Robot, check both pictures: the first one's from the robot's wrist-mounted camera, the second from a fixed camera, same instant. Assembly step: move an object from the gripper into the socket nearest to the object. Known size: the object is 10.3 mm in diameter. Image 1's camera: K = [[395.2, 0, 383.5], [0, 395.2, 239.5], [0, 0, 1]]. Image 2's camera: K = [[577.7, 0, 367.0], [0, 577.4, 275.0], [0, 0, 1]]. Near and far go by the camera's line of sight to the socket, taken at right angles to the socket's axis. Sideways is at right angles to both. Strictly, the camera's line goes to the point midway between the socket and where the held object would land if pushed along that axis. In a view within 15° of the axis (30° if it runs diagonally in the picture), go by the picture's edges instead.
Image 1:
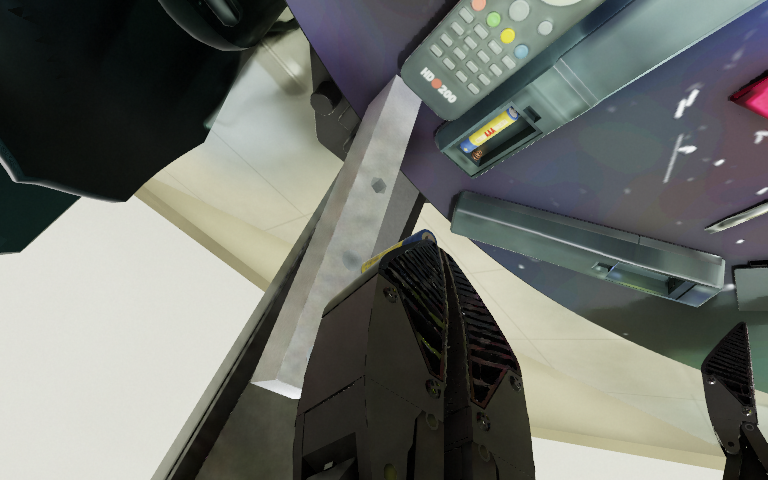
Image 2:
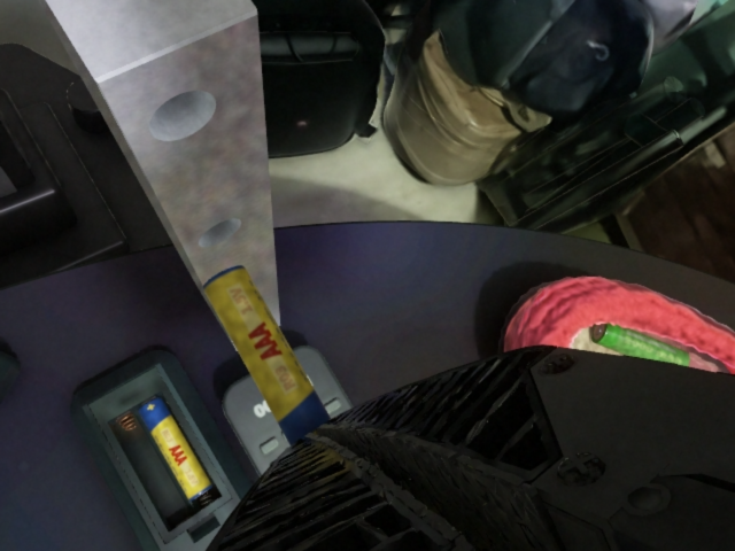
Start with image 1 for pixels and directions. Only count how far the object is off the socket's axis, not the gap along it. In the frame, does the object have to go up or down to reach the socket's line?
It has to go up in the frame.

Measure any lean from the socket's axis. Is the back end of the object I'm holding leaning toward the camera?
No.
